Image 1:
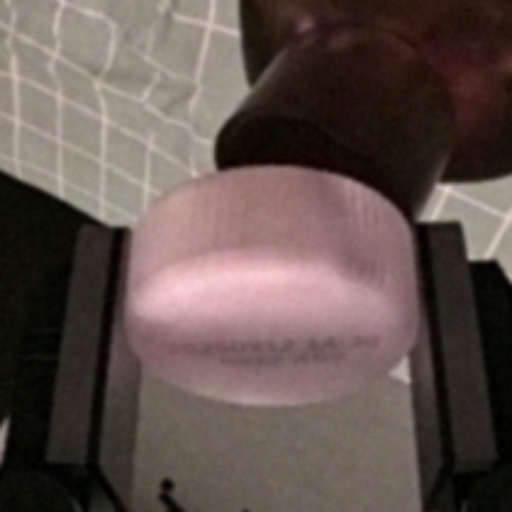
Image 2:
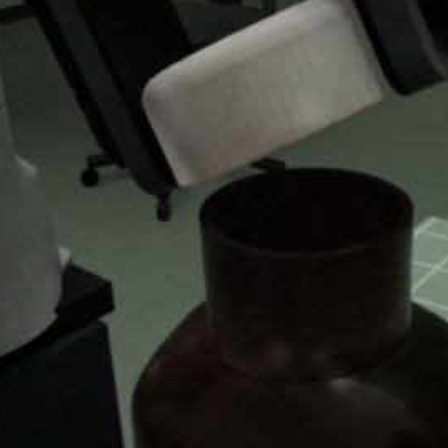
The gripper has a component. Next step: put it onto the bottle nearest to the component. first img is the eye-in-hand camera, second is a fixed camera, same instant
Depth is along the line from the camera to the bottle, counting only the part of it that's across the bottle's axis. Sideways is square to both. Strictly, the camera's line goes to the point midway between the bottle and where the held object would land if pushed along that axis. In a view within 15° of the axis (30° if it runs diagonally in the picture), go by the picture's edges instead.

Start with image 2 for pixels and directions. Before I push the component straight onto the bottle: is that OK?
Not yet. Swing the component's back end 22.8° to the right and 15.2° toward the viewer, pivoting on its leading end. Then push it straight on.

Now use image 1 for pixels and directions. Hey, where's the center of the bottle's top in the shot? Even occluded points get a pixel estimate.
[309, 193]

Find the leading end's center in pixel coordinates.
[271, 253]

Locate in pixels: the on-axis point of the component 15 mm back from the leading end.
[271, 342]

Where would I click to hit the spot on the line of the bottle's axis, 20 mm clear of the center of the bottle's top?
[249, 287]

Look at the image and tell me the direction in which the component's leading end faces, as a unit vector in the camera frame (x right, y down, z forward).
[-0.02, -0.75, 0.66]

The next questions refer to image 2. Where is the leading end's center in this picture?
[302, 129]

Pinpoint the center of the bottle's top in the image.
[306, 207]

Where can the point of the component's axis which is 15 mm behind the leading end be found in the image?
[261, 40]

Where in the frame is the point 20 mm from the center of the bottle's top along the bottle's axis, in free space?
[302, 87]

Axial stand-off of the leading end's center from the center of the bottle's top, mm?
13.3 mm

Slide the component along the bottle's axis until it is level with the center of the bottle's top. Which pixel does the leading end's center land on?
[304, 207]

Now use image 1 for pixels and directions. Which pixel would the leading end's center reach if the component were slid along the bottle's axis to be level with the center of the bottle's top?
[310, 192]

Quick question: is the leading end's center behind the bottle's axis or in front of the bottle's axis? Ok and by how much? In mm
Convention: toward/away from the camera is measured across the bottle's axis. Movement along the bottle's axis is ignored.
in front, 0.4 mm
